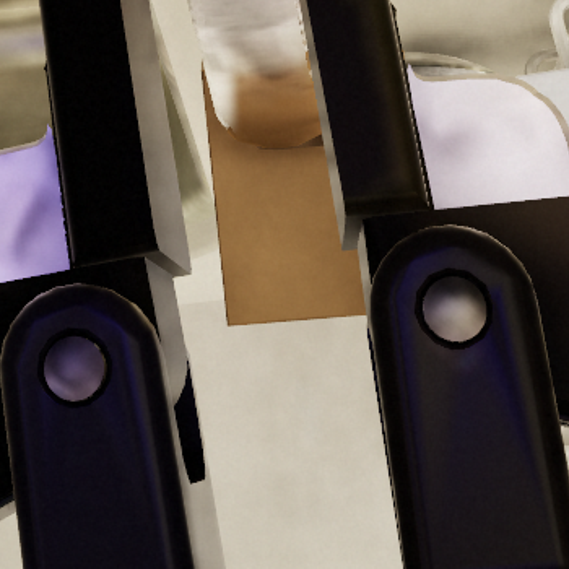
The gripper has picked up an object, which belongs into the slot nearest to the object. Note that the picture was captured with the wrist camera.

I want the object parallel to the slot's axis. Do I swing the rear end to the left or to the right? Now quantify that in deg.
right, 6°
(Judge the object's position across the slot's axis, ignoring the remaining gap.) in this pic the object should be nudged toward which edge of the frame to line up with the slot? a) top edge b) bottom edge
a
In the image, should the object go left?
No
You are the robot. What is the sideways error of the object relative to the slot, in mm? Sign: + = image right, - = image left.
-4.2 mm
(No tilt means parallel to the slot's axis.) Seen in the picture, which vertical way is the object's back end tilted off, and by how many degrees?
Up, 29°
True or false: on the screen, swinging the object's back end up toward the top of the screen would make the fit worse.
True
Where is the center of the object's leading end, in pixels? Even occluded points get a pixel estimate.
(281, 137)
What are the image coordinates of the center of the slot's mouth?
(307, 126)
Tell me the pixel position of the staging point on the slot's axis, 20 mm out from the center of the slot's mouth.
(316, 161)
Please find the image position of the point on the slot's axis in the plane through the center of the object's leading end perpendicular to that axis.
(309, 133)
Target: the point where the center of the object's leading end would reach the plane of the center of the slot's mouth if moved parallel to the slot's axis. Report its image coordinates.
(279, 130)
